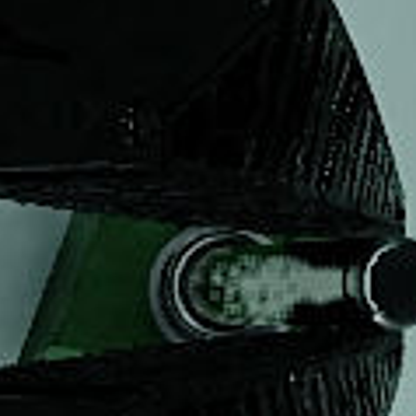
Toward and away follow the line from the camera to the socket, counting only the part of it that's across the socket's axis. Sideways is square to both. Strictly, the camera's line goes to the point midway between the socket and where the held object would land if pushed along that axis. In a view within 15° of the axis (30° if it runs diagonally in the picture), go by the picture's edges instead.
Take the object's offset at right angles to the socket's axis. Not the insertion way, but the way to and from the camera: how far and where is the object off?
3.0 mm too close to the camera
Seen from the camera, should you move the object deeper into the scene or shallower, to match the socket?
Deeper
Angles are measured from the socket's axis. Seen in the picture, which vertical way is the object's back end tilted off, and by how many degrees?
Down, 10°
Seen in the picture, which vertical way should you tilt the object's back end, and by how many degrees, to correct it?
Up, 10°
